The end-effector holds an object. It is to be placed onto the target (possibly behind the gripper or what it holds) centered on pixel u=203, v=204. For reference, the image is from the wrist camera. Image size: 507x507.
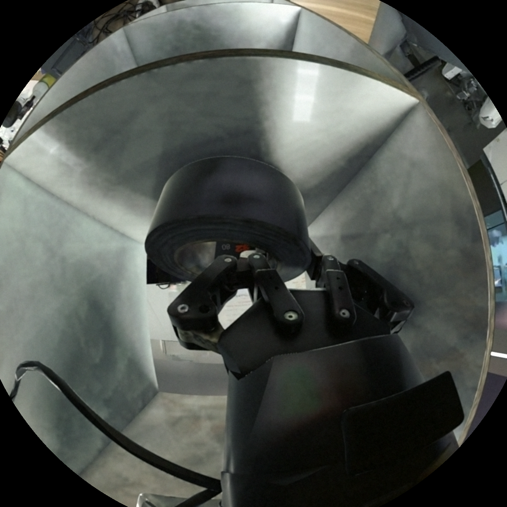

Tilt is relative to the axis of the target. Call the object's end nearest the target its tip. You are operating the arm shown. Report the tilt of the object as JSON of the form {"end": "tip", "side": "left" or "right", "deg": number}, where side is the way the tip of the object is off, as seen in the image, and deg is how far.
{"end": "tip", "side": "right", "deg": 8}

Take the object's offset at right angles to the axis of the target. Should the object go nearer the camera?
No

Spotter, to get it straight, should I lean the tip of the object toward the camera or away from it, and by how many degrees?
Toward the camera, 14°

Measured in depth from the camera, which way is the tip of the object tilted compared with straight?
Away from the camera

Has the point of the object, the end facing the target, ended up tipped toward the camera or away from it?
Away from it

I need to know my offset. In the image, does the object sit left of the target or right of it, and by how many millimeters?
Right of it, 27.4 mm
